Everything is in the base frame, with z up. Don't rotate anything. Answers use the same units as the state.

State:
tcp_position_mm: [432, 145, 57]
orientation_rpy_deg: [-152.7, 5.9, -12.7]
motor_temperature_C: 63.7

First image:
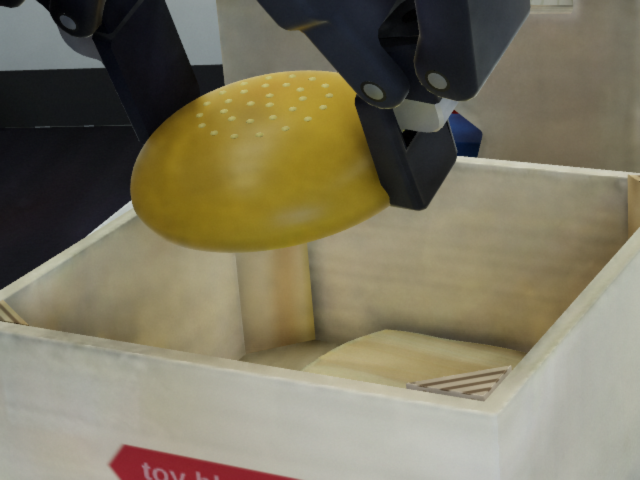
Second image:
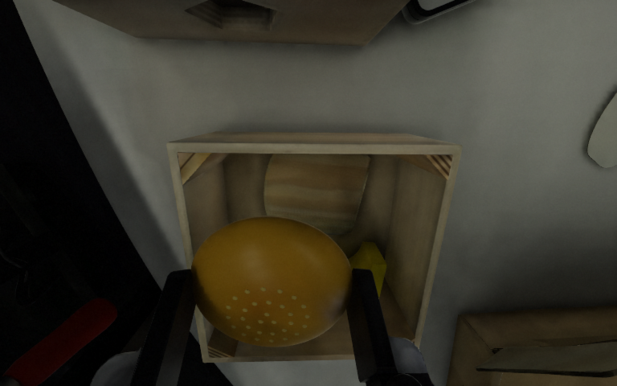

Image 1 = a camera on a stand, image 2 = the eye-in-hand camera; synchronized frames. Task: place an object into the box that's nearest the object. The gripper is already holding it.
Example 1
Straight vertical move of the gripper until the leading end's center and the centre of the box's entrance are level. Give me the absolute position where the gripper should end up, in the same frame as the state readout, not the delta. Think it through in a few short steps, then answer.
Now at [432, 145, 57]
Move by [0, 0, -12]
x: 432 + 0 = 432
y: 145 + 0 = 145
z: 57 - 12 = 45
=> [432, 145, 45]
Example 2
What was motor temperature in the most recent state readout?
63.7 C
